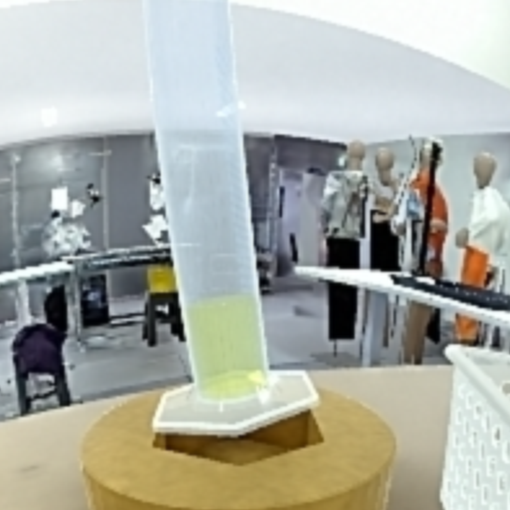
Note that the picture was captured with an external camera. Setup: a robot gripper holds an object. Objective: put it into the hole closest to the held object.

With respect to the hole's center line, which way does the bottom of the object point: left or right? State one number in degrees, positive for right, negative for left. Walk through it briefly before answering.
Bottom at [235, 402]
50 mm back along its center line: [218, 289]
If it were straight, that would be at [236, 287]
The difference has a component of 18.2 px left
At about 2.53 px/mm, that's 18.2 / 2.53 = 7.2 mm
Its back end leans asin(7.2 / 50) = 8° that way, so its bottom points right
Answer: 8
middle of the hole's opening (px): [237, 424]
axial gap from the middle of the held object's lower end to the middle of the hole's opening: 8.2 mm
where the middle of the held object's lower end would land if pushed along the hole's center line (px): [235, 419]
